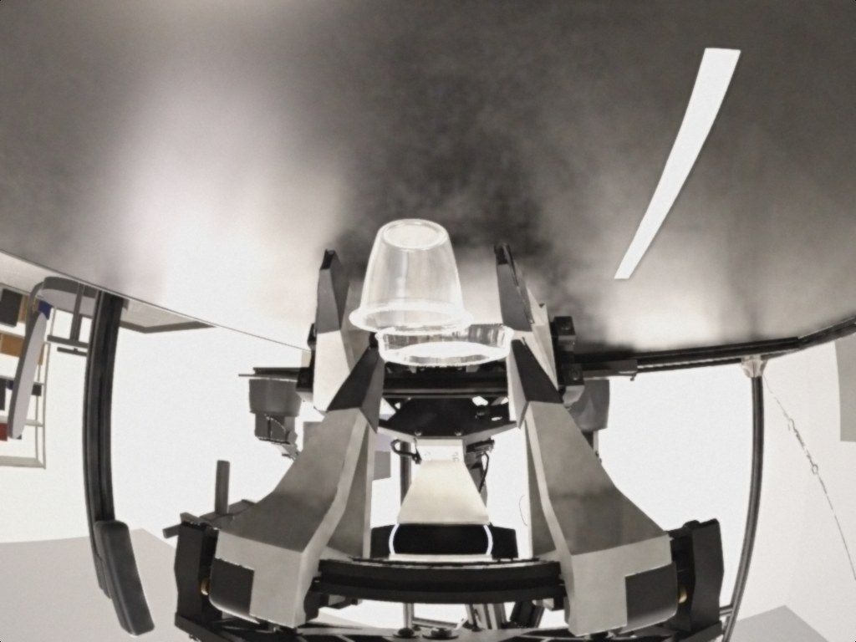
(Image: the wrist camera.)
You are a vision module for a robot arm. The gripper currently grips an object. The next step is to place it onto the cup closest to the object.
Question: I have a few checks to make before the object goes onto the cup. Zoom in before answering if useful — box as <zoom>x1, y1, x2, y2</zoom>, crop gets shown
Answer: <zoom>250, 130, 600, 480</zoom>
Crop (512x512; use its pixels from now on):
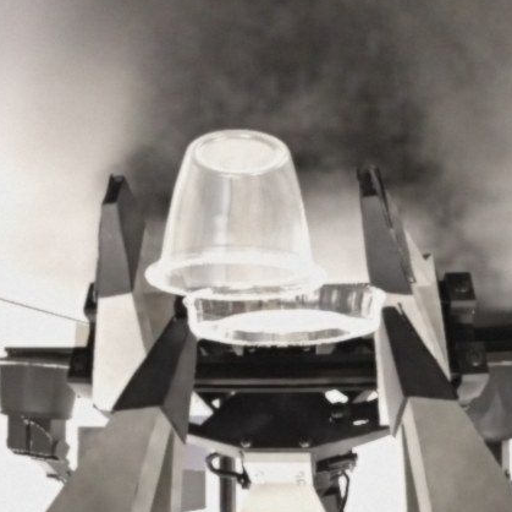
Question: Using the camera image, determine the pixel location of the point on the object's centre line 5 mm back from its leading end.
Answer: (284, 323)
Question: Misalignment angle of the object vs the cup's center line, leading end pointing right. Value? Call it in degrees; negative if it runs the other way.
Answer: -1
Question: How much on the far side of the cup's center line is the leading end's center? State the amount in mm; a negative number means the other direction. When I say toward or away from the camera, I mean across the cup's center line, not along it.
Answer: -3.8
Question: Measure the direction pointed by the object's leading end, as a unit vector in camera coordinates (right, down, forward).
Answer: [-0.02, -0.97, 0.24]
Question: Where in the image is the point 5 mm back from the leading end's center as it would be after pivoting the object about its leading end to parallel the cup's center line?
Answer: (284, 323)
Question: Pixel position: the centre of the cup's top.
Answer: (235, 283)
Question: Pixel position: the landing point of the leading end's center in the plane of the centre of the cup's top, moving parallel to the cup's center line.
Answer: (284, 279)
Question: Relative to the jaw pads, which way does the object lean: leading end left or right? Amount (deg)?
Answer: 0°
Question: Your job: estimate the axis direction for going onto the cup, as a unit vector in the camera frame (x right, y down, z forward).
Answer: [0.00, -0.97, 0.23]
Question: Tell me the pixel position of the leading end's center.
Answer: (284, 302)
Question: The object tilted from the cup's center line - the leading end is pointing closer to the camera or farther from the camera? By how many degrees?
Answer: 1° farther
